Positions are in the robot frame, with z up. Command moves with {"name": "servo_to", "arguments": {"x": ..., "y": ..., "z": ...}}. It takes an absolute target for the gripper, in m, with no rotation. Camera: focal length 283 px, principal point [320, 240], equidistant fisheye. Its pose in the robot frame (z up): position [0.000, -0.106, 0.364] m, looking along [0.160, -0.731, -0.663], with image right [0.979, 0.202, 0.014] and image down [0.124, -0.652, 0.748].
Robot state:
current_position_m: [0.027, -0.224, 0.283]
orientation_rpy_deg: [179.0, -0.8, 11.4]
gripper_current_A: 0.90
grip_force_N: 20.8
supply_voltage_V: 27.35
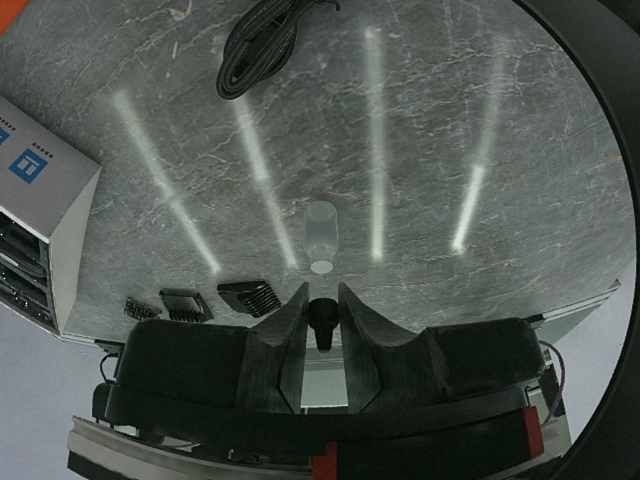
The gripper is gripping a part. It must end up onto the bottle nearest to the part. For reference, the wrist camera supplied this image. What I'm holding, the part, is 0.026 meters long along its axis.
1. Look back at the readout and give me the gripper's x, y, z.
[0.027, -0.224, 0.283]
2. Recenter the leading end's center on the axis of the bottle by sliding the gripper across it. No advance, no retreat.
{"name": "servo_to", "arguments": {"x": 0.025, "y": -0.217, "z": 0.283}}
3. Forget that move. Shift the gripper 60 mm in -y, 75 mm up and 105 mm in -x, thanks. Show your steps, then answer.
Now at [0.027, -0.224, 0.283]
Move by [-0.105, -0.060, 0.075]
x: 0.027 - 0.105 = -0.078
y: -0.224 - 0.060 = -0.284
z: 0.283 + 0.075 = 0.358
=> {"name": "servo_to", "arguments": {"x": -0.078, "y": -0.284, "z": 0.358}}
